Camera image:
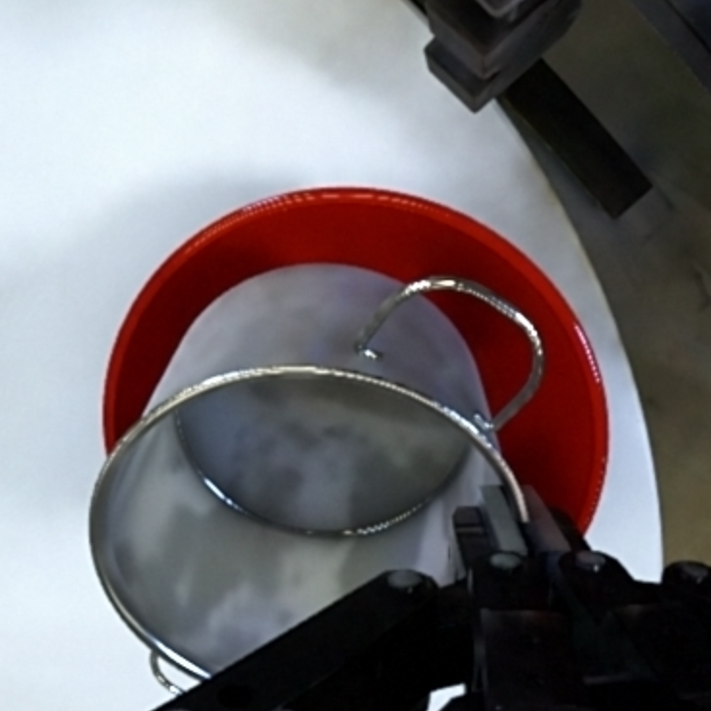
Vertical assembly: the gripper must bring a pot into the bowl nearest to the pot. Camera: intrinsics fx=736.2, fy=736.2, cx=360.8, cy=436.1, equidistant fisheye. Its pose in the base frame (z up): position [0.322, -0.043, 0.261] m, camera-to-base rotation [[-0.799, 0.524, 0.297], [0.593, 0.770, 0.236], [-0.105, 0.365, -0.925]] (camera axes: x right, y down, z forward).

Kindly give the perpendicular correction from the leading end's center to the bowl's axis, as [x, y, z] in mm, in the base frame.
[6.8, 17.2, 0.0]
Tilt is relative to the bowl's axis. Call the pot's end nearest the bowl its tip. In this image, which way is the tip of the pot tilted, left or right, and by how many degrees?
Left, 8 degrees
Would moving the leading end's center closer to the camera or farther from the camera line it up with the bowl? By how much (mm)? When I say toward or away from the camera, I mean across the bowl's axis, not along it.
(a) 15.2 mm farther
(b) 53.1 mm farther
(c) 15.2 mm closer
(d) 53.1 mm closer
a
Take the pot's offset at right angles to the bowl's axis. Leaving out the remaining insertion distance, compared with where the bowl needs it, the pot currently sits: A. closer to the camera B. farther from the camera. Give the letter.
A
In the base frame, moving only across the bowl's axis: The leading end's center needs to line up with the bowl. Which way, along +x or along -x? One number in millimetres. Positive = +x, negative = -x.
6.8
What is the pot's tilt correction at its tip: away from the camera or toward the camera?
The tip needs 7° away from the camera.
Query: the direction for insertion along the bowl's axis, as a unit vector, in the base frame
[0.00, 0.00, -1.00]
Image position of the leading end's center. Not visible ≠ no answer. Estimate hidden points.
[324, 412]
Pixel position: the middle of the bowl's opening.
[345, 457]
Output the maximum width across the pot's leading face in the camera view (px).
309 px
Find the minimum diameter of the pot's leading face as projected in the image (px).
270 px
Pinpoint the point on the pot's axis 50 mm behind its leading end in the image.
[312, 519]
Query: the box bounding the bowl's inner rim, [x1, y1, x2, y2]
[113, 205, 594, 654]
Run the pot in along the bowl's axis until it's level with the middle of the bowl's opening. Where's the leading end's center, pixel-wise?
[329, 401]
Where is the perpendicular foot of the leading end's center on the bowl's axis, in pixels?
[341, 470]
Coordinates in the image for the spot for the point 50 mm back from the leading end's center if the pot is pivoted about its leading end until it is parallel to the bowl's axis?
[290, 487]
